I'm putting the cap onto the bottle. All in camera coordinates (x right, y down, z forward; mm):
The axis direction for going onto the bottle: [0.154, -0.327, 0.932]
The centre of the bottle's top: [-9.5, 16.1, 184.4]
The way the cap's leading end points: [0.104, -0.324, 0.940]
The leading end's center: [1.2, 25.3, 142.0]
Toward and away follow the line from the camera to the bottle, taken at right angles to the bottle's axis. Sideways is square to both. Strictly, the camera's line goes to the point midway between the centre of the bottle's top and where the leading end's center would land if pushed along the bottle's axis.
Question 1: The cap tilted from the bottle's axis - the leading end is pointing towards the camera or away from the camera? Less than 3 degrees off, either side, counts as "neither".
neither

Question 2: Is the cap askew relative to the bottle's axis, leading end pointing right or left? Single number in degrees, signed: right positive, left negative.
-3

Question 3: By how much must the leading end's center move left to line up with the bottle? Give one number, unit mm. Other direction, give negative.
14.3

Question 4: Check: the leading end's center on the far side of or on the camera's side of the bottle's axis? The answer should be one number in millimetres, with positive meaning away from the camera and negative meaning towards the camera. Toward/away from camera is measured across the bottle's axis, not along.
-10.9
